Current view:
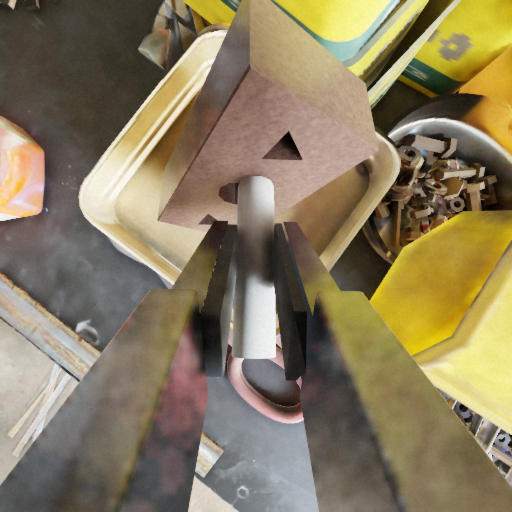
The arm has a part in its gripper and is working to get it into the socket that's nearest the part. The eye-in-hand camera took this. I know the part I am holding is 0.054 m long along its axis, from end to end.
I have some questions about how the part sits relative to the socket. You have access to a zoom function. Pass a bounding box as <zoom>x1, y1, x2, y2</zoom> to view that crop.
<zoom>170, 140, 350, 320</zoom>
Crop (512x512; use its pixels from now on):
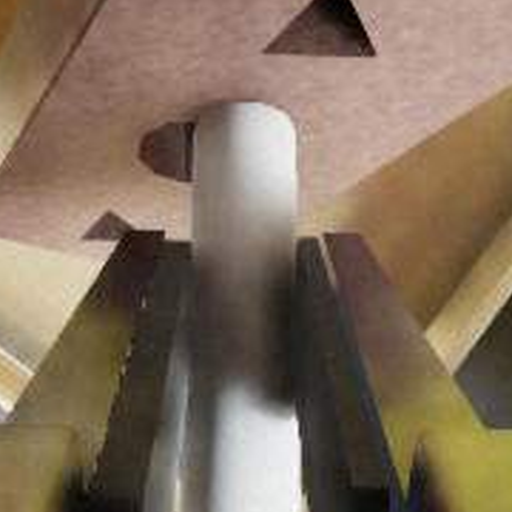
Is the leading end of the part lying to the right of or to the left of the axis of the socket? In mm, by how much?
6.1 mm right
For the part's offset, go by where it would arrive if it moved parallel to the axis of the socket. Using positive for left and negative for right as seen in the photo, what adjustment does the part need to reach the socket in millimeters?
+6.1 mm
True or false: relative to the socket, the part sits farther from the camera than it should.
False
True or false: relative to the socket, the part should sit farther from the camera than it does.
True
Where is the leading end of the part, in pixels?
[244, 132]
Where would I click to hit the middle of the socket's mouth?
[195, 154]
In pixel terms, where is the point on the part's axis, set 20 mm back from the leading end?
[242, 287]
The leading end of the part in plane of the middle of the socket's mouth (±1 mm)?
Yes
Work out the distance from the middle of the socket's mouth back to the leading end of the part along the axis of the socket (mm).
0.7
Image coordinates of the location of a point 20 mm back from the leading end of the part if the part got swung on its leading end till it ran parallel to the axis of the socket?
[245, 286]
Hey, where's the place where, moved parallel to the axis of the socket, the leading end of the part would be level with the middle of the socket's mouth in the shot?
[244, 127]
